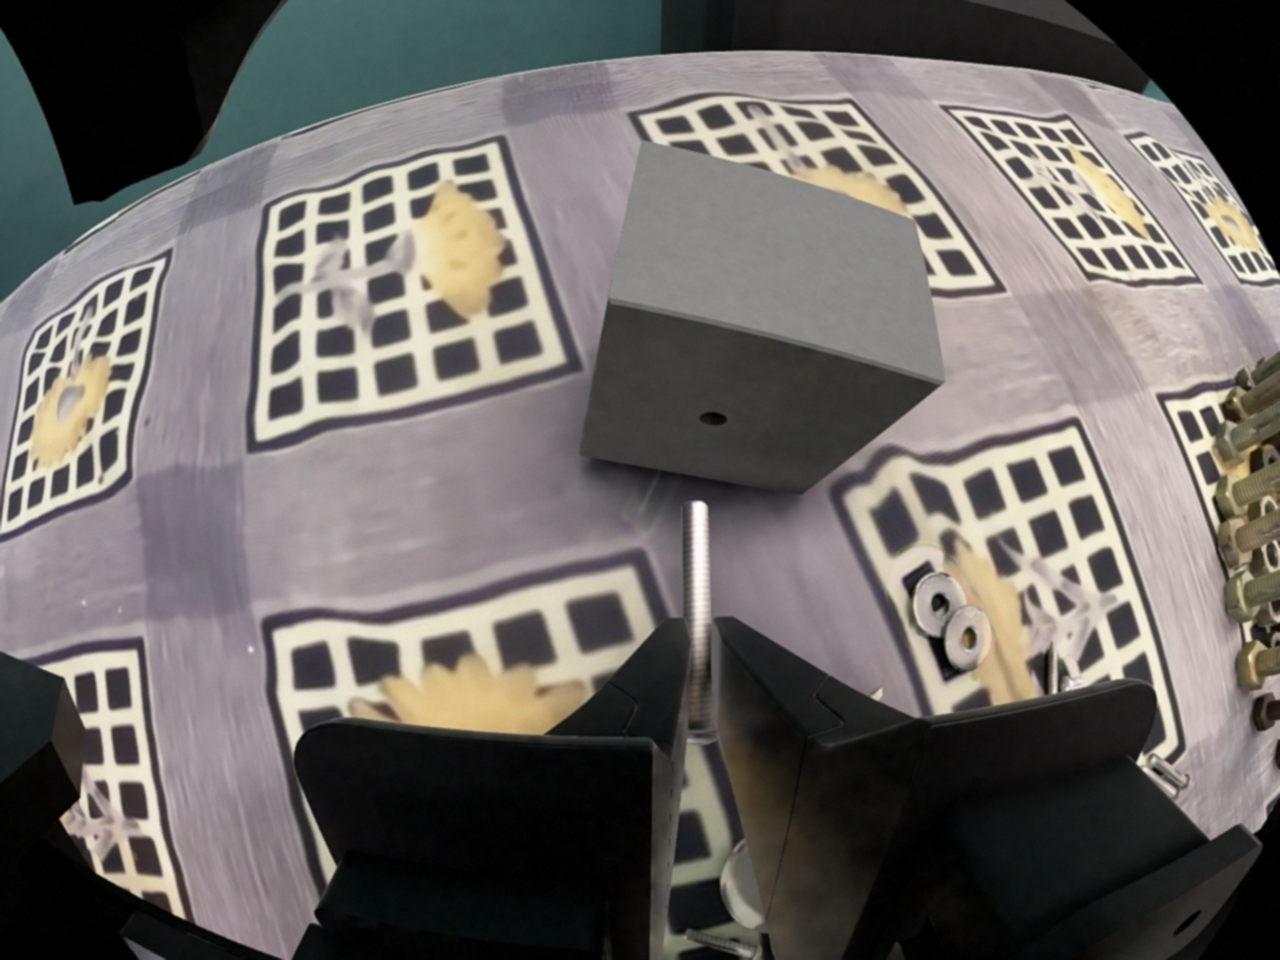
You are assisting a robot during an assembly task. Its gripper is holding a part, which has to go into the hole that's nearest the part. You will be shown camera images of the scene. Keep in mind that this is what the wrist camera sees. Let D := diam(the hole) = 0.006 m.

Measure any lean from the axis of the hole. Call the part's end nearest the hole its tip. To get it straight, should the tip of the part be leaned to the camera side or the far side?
Lean it 4° to the far side.
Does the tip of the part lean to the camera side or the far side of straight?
It leans to the camera side, by 4°.
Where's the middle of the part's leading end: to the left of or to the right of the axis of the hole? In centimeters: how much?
0.2 cm left
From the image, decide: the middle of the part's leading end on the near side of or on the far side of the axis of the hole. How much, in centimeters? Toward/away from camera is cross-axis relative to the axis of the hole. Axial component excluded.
0.3 cm to the far side
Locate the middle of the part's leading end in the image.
(694, 503)
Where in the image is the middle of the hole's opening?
(713, 418)
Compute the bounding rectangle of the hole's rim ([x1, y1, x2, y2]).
[698, 412, 727, 425]
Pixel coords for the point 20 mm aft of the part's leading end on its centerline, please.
(696, 600)
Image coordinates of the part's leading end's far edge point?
(694, 506)
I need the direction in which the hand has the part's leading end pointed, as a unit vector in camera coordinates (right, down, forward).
[0.00, -0.95, 0.30]
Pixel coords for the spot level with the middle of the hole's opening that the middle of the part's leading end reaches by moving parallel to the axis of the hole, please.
(701, 423)
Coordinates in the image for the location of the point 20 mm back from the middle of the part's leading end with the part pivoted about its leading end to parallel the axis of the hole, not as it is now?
(684, 598)
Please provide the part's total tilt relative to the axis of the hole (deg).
8
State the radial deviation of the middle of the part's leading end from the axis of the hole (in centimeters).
0.4
